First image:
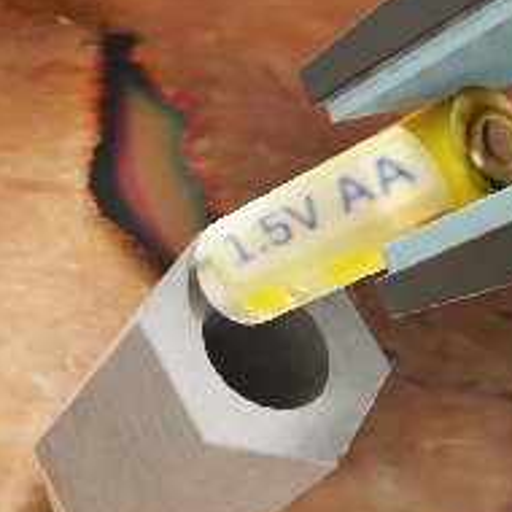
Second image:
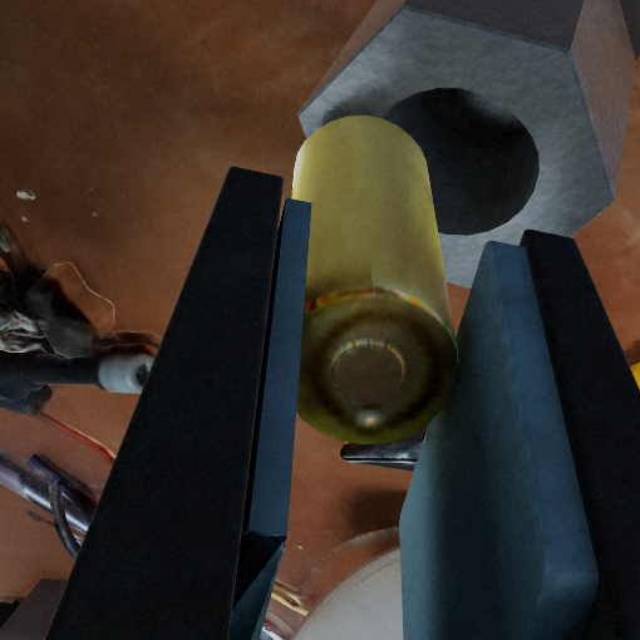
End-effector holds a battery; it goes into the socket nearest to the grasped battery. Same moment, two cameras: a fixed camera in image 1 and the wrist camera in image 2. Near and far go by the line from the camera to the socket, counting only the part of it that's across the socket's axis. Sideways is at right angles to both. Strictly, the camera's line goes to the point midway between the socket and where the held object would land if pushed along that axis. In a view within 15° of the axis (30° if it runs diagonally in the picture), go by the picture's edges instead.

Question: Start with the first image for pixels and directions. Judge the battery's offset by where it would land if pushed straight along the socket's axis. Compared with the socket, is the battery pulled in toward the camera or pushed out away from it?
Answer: Pushed out

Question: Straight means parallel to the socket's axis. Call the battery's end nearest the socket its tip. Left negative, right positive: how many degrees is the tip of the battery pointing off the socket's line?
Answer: -14.8°

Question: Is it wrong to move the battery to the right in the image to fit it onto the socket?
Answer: No

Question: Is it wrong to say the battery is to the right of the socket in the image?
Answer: Yes

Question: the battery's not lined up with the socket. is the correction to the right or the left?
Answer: to the right
